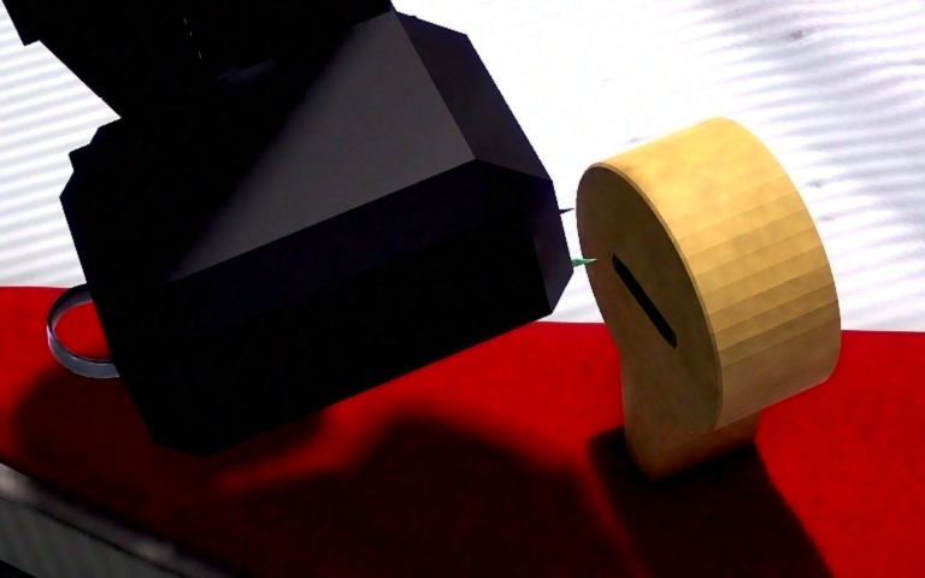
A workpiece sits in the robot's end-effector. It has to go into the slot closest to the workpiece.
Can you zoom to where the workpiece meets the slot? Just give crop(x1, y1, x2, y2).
crop(430, 30, 810, 410)
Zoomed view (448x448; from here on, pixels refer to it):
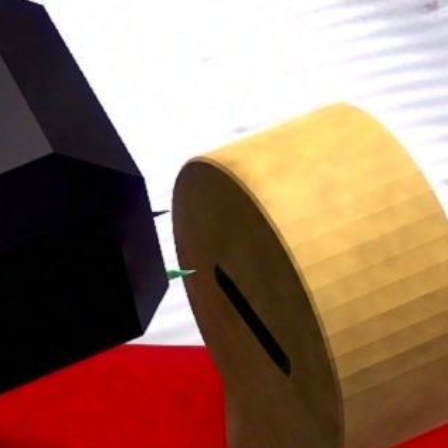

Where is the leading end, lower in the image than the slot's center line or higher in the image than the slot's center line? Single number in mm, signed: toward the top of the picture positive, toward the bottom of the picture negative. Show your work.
Leading end at x=186, y=239, slot at x=251, y=319
Gap along the axis ≈ 1.9 mm
Pushed straight in, it lands at x=196, y=235
Its miss has a component of 99.1 px toward the top of the picture
Scale that way ≈ 5.99 px/mm
Offset = 99.1 / 5.99 = 16.5 mm
Answer: 16.5

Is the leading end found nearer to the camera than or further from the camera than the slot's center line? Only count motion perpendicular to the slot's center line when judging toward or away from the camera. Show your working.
Leading end at x=186, y=239, slot at x=251, y=319
Gap along the axis ≈ 1.9 mm
Pushed straight in, it lands at x=196, y=235
Its miss has a component of 18.7 px further from the camera
Scale that way ≈ 1.98 px/mm
Offset = 18.7 / 1.98 = 9.4 mm
Answer: Further

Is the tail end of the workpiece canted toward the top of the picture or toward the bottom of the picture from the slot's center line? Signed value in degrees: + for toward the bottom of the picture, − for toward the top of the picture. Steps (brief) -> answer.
Leading end at x=186, y=239
10 mm back along its center line: x=131, y=250
If it were straight, that would be at x=134, y=260
The difference has a component of 10.4 px toward the top of the picture
At about 5.97 px/mm, that's 10.4 / 5.97 = 1.7 mm
Its tail end leans asin(1.7 / 10) = 10° that way, so its leading end points toward the bottom of the picture
Answer: -10

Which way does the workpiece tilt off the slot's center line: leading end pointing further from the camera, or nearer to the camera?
Further

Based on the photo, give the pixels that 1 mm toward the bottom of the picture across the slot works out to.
6.1
